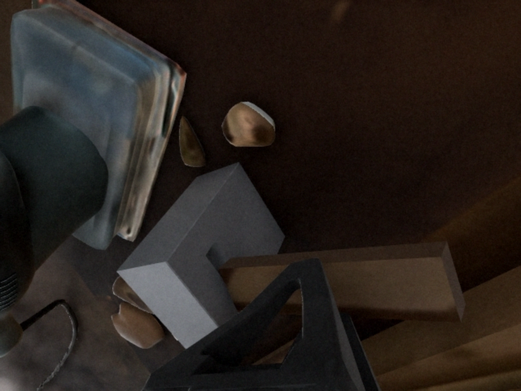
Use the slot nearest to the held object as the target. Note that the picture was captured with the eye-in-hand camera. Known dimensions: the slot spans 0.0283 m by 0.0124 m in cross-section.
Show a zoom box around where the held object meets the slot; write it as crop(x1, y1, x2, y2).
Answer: crop(160, 131, 420, 391)
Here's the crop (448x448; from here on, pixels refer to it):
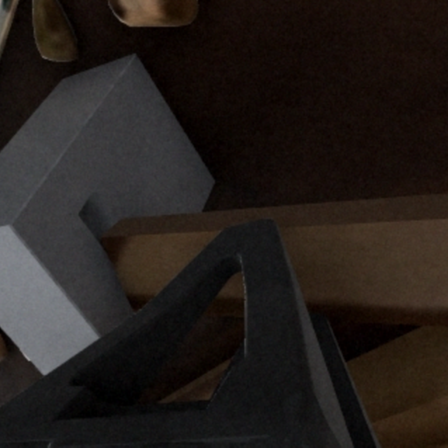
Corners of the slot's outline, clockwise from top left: [94, 188], [138, 249], [124, 276], [77, 214]
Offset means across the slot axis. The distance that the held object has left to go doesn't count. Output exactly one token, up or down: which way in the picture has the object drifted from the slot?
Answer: down
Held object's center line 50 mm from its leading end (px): [259, 262]
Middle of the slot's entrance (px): [109, 232]
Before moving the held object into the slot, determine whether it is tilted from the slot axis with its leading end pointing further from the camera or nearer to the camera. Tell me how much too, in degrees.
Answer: Further, 5 deg
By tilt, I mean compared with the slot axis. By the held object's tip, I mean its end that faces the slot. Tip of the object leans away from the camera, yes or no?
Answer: Yes
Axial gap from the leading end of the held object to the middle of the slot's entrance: 6.1 mm
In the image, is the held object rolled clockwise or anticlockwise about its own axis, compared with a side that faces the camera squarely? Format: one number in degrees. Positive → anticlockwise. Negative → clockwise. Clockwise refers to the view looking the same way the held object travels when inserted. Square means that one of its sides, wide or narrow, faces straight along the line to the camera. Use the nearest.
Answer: 33
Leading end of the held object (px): [127, 264]
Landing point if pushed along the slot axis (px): [113, 266]
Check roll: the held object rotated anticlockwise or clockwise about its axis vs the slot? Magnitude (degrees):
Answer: Clockwise, 14 deg
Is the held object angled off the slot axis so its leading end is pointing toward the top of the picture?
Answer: Yes
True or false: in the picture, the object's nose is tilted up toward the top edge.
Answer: True
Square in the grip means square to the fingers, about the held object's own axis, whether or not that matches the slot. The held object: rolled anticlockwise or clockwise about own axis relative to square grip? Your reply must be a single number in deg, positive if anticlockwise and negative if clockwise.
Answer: -12
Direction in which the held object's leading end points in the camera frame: [-0.76, 0.16, 0.63]
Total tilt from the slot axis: 7 deg
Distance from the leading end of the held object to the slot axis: 10.9 mm
